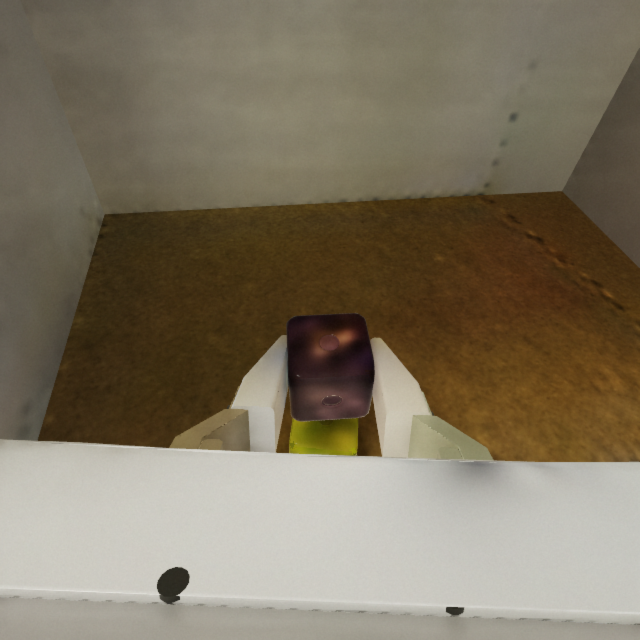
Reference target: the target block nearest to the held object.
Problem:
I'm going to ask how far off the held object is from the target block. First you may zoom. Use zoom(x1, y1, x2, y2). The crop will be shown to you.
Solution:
zoom(210, 300, 400, 490)
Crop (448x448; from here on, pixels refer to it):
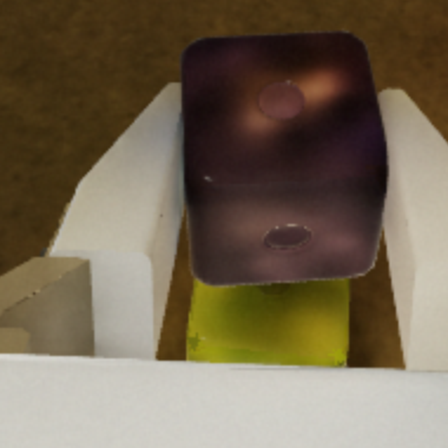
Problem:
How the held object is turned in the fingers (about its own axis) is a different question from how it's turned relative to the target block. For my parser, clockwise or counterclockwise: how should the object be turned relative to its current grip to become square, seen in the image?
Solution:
clockwise
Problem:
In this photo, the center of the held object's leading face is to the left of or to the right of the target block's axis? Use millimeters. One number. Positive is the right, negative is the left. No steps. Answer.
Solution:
-0.3
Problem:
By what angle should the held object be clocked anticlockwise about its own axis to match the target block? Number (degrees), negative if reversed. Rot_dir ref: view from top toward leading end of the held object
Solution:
-9.6
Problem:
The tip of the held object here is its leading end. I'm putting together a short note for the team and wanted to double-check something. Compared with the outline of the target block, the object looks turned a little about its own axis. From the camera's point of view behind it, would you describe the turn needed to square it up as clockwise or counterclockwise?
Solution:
Clockwise
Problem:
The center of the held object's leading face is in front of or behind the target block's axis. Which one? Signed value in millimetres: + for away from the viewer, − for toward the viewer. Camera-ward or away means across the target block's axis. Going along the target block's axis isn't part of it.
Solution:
+0.2
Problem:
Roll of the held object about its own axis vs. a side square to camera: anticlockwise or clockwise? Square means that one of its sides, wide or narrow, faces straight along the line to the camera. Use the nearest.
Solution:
anticlockwise
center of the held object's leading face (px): (276, 209)
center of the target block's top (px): (271, 278)
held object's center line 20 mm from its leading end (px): (278, 151)
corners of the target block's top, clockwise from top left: (206, 207), (347, 220), (343, 356), (187, 340)
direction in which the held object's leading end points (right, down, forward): [-0.01, 0.67, 0.74]
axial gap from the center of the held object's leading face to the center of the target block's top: 28.0 mm
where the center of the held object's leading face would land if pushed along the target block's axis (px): (270, 277)
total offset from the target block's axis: 0.3 mm
